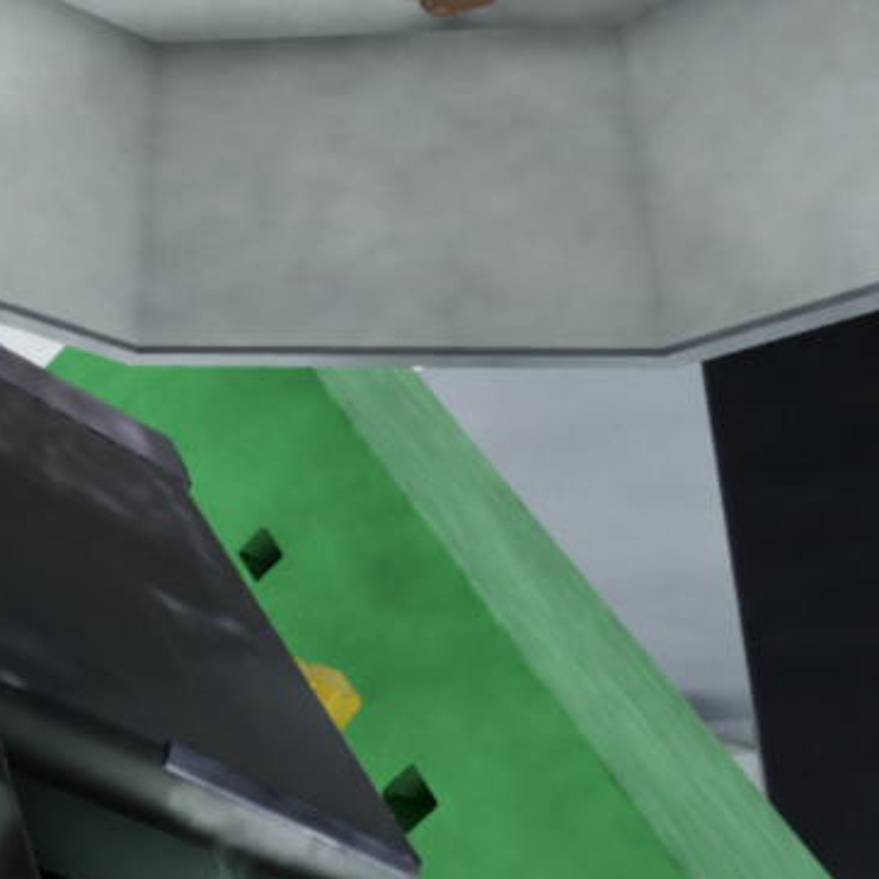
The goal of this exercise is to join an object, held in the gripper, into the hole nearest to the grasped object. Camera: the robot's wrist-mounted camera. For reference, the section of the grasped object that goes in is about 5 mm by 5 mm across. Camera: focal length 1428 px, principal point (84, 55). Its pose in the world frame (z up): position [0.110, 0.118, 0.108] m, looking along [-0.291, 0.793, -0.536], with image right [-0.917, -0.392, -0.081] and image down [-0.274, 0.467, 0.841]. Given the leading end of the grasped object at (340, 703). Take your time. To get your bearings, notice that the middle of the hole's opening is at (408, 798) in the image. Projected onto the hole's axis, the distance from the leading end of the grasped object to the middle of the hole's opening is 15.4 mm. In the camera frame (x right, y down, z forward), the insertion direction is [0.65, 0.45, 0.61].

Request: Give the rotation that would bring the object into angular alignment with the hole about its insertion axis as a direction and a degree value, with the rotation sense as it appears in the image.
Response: clockwise 8.2 deg
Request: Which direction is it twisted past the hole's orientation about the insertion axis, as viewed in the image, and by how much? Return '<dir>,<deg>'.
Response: counterclockwise,8.2
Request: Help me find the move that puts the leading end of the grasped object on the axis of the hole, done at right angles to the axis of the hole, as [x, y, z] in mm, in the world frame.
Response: [0.1, 0.2, 8.0]
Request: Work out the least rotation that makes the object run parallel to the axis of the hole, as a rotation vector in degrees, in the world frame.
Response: [-1, -2, -7]
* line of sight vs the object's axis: 40.1 degrees
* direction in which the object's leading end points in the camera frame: [0.73, 0.44, 0.52]
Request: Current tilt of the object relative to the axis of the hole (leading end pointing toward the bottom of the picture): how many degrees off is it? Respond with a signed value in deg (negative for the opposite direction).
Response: 0.4
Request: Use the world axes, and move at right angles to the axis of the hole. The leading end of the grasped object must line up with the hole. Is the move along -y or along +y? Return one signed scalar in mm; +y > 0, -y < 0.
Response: 0.2
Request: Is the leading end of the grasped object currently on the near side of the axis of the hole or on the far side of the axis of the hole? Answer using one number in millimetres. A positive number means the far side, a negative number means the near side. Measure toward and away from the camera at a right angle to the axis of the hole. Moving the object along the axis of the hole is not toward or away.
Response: 1.7
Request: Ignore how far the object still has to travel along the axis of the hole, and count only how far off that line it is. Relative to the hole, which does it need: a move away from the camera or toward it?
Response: toward
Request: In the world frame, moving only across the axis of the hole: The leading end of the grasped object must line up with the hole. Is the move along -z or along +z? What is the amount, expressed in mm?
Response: +z, 8.0 mm
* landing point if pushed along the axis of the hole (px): (408, 725)
